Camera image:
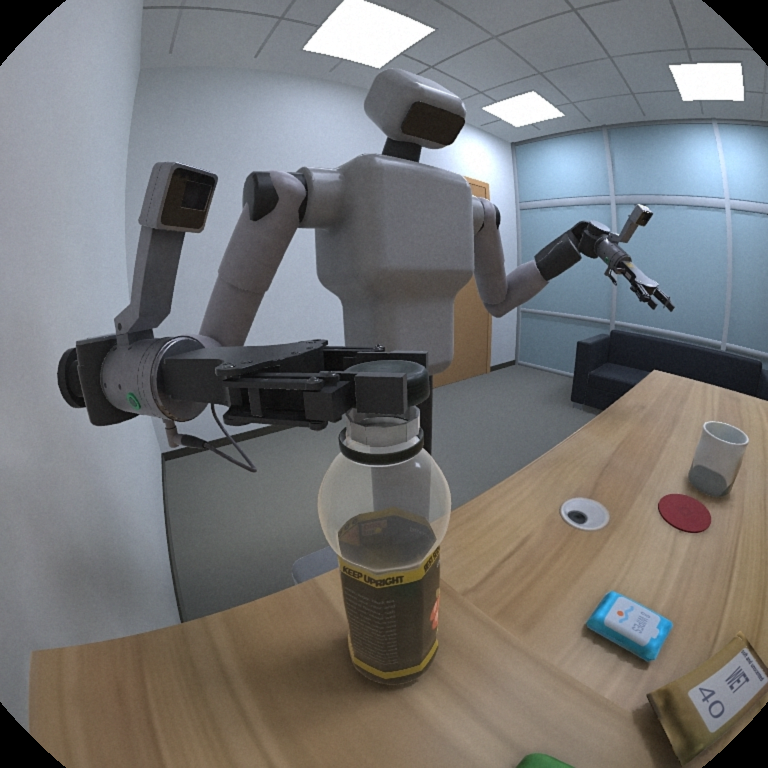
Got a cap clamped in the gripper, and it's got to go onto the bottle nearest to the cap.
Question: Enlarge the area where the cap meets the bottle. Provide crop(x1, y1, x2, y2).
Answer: crop(300, 300, 450, 450)
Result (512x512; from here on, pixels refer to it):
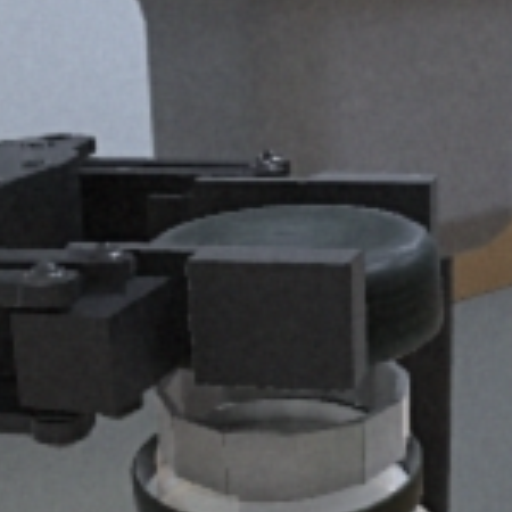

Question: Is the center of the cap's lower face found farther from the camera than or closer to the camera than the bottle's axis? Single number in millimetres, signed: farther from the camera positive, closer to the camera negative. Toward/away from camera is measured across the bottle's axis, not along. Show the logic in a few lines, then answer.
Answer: Leading end at (290, 325), bottle at (282, 382)
Gap along the axis ≈ 8.5 mm
Pushed straight on, it lands at (293, 382)
Its miss has a component of 0.9 px closer to the camera
Scale that way ≈ 2.72 px/mm
Offset = 0.9 / 2.72 = 0.3 mm
So: -0.3

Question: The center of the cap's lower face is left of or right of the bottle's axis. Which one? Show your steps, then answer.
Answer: Leading end at (290, 325), bottle at (282, 382)
Gap along the axis ≈ 8.5 mm
Pushed straight on, it lands at (293, 382)
Its miss has a component of 10.8 px right
Scale that way ≈ 7.18 px/mm
Offset = 10.8 / 7.18 = 1.5 mm
So: Right

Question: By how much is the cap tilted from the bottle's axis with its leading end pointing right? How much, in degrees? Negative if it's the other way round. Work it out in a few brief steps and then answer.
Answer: Leading end at (290, 325)
10 mm back along its center line: (286, 255)
If it were straight, that would be at (288, 255)
The difference has a component of 1.9 px left
At about 7.45 px/mm, that's 1.9 / 7.45 = 0.3 mm
Its rear end leans asin(0.3 / 10) = 2° that way, so its leading end points right
So: 2

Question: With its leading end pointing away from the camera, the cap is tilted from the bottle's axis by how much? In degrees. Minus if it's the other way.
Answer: -1
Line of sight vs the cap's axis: 71 deg
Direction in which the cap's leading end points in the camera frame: [0.06, 0.96, 0.29]
